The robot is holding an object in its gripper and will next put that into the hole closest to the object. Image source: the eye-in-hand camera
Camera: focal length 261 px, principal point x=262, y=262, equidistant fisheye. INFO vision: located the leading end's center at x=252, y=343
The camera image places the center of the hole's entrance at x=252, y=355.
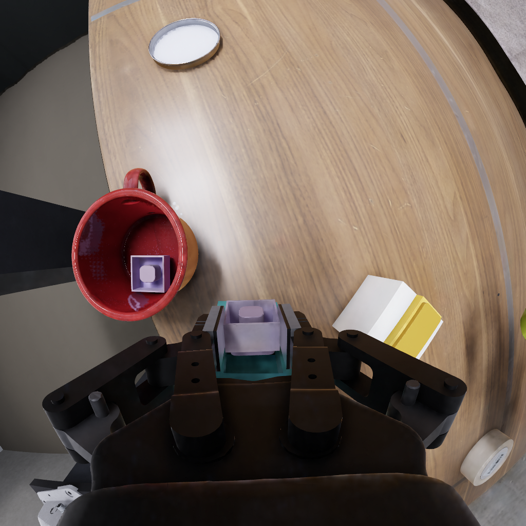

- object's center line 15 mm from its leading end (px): x=251, y=323
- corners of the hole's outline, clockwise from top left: x=226, y=338, x=276, y=339, x=283, y=373, x=223, y=373
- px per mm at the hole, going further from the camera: 1.0
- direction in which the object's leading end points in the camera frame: [0.01, 0.96, 0.29]
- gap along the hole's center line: 7.6 mm
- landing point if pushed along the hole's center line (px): x=252, y=352
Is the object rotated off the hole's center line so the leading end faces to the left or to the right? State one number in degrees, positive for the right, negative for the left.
4
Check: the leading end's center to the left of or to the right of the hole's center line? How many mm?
0.4 mm left
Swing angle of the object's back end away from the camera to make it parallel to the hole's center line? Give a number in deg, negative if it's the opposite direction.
-2
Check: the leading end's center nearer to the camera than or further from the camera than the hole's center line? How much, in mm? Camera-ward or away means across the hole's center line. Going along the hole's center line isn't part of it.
2.6 mm further
